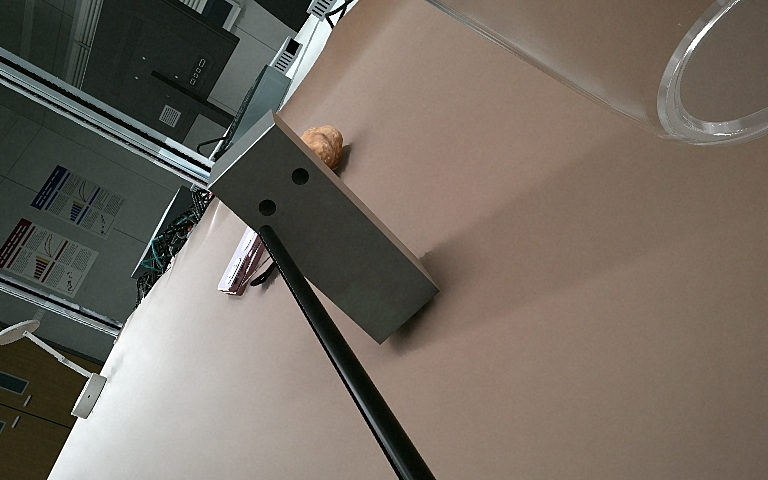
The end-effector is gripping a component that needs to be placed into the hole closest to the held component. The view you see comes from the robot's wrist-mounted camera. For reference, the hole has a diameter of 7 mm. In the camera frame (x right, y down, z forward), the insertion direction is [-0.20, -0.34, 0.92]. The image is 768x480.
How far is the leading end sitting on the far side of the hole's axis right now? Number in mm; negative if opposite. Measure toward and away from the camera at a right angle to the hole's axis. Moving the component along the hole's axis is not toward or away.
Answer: 1

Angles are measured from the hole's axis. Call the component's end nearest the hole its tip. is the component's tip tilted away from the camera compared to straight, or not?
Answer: no

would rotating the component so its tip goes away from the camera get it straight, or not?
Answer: yes

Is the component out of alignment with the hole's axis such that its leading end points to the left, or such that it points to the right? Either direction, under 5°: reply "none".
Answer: left
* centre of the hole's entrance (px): (267, 207)
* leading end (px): (265, 232)
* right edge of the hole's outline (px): (276, 207)
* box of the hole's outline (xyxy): [258, 199, 276, 216]
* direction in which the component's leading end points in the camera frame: [-0.38, -0.36, 0.86]
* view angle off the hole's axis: 16.8°
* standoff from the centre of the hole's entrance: 26 mm
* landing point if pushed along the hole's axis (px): (264, 211)
